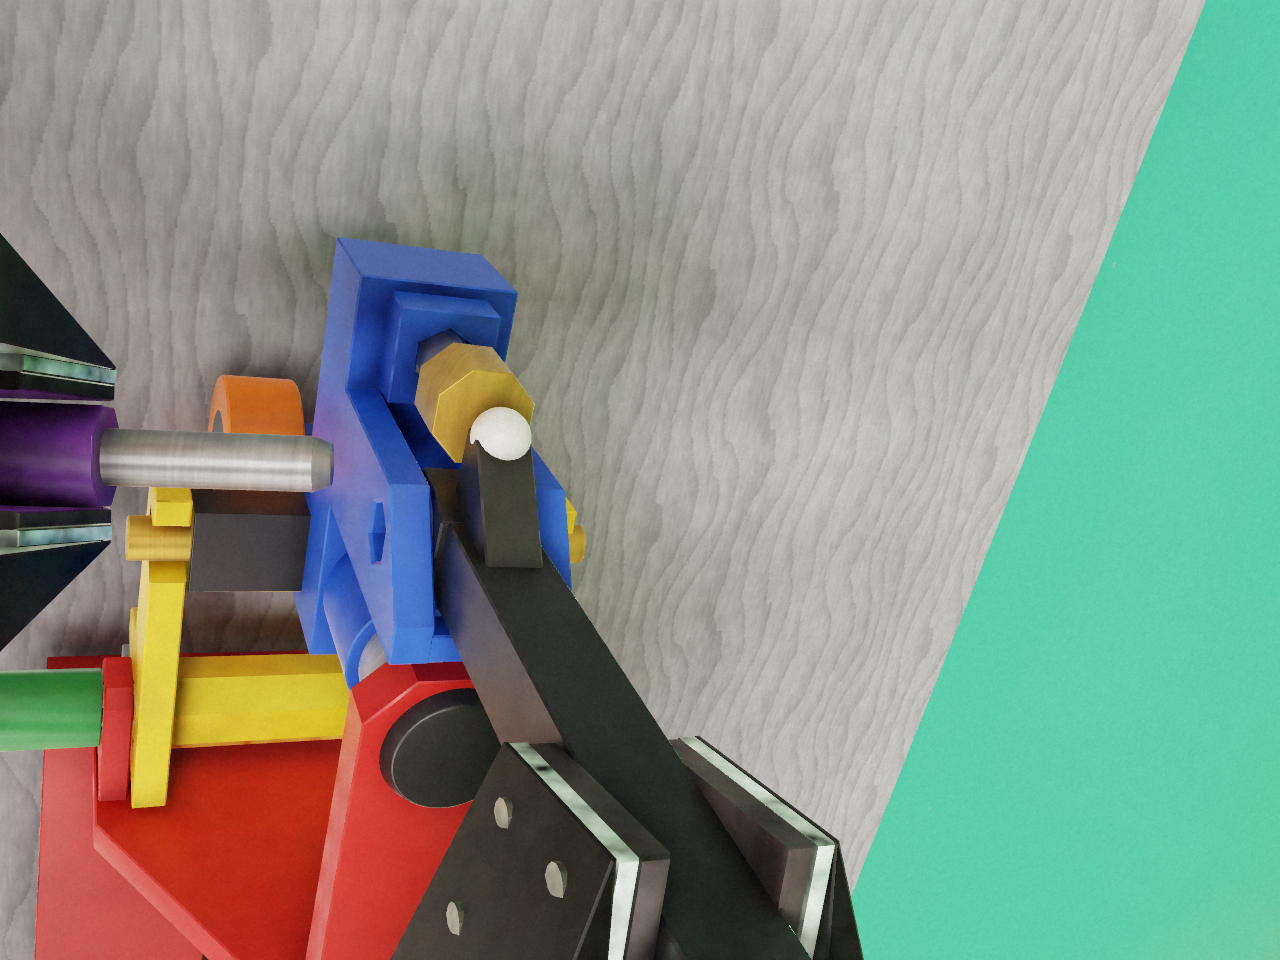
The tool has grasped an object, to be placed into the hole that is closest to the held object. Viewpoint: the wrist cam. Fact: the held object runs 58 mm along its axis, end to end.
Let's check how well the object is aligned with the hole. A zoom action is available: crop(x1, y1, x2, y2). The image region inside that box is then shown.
crop(10, 270, 420, 680)
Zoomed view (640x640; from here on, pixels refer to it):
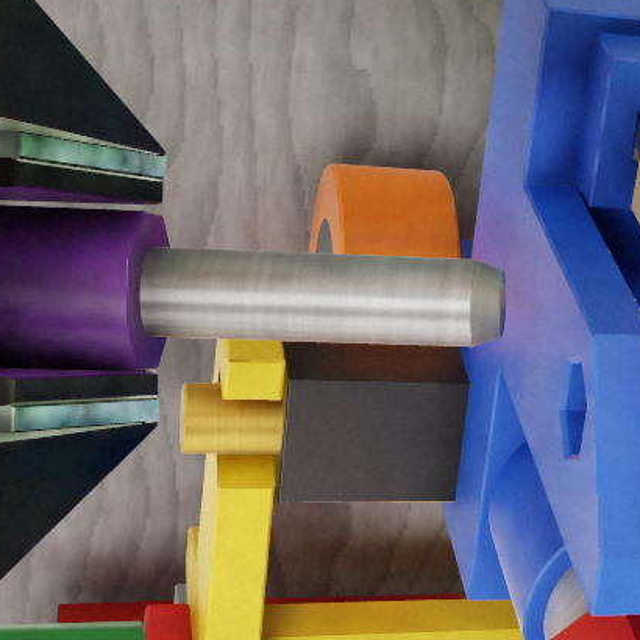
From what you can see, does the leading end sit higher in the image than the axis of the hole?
Yes
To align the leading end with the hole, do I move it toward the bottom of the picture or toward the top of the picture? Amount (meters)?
0.0093 m down
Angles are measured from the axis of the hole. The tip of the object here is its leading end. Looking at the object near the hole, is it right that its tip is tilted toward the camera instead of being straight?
Yes
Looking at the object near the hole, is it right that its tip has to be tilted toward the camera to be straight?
No
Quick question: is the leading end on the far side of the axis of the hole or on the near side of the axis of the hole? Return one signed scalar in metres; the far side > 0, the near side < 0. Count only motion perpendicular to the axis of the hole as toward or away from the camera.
0.0034
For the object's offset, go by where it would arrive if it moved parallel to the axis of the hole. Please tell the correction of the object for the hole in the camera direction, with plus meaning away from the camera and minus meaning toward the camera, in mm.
-3.4 mm
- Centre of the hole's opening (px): (573, 408)
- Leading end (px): (503, 303)
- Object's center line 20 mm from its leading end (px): (273, 296)
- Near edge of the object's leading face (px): (499, 302)
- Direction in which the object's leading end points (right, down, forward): [0.99, 0.03, 0.17]
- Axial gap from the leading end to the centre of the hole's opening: 0.0060 m
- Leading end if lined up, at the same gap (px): (506, 406)
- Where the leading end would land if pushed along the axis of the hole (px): (569, 307)
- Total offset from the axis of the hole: 0.0099 m
